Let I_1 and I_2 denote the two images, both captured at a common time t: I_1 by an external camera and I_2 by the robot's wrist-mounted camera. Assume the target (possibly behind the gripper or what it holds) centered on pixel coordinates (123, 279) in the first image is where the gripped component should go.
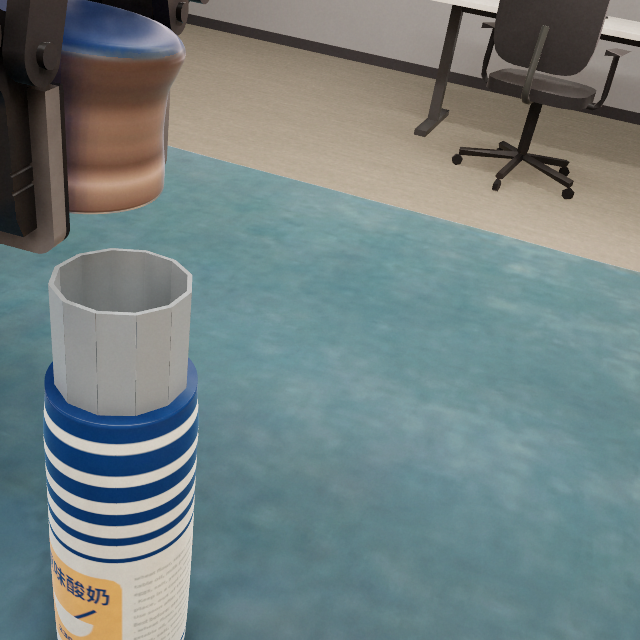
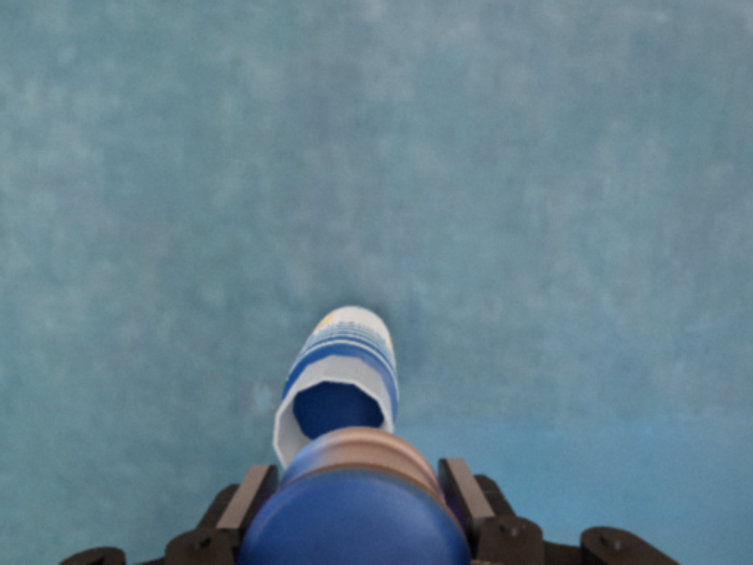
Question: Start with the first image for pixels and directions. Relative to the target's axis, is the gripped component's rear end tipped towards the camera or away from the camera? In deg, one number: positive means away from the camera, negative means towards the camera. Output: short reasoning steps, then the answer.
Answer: If it were straight, the gripped component would be seen about 69° from end-on
It's seen about 67° from end-on
Its rear end leans 69 - 67 = 2° towards the camera, so its leading end points away from the camera
Answer: -2
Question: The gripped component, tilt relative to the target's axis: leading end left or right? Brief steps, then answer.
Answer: Leading end at (71, 173)
30 mm back along its center line: (76, 53)
If it were straight, that would be at (66, 51)
The difference has a component of 10.2 px right
At about 4.52 px/mm, that's 10.2 / 4.52 = 2.3 mm
Its rear end leans asin(2.3 / 30) = 4° that way, so its leading end points left
Answer: Left
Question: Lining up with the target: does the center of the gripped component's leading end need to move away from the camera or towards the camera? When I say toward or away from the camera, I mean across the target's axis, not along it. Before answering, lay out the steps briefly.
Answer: The first image: leading end at (71, 173), target at (123, 279)
The second image: leading end at (359, 512), target at (333, 435)
Let g be the gap along the axis, d the offset away from the first image's camera, and s the offset to the right in the first image
s ≈ -13.0 mm
In the first image it looks 27.1 mm out along the axis: 0.88 g + 0.48 d + 0.02 s = 27.1
In the second image it looks 11.3 mm across the axis (right is positive): -0.74 d - 0.67 s = 11.3
Solving: g = 33.0 mm, d = -3.5 mm
Answer: Away
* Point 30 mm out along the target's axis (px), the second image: (325, 474)
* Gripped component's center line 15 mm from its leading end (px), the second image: (357, 538)
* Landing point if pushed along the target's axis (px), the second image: (362, 463)
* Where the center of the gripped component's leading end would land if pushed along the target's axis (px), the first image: (75, 285)
